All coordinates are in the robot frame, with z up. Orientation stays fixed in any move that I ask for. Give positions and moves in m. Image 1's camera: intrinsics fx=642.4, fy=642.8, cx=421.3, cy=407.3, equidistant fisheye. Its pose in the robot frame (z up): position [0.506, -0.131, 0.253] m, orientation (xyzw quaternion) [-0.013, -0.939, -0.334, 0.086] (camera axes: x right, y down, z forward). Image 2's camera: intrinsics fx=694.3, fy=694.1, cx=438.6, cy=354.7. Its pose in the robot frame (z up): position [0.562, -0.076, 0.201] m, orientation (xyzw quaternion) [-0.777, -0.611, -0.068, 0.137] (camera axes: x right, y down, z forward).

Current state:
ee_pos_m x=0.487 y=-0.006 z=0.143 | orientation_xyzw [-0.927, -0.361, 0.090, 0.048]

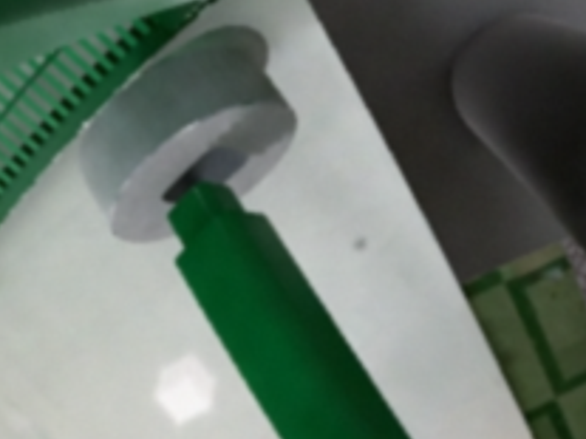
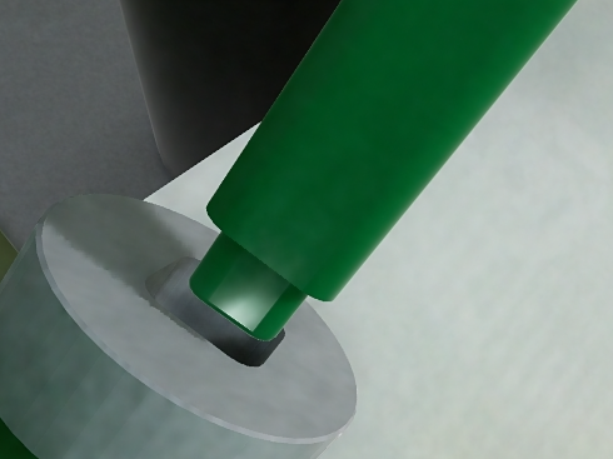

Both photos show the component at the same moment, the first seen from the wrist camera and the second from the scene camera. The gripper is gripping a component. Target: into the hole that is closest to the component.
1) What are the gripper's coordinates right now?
x=0.487 y=-0.006 z=0.143
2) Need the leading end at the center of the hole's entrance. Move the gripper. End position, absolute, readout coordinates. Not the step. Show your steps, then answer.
Now at x=0.487 y=-0.006 z=0.143
Move by x=-0.001 y=-0.003 z=-0.011
x: 0.487 - 0.001 = 0.486
y: -0.006 - 0.003 = -0.009
z: 0.143 - 0.011 = 0.132
Answer: x=0.486 y=-0.009 z=0.132
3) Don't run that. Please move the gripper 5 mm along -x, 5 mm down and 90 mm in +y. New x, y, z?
x=0.482 y=0.084 z=0.138
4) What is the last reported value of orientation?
[-0.927, -0.361, 0.090, 0.048]
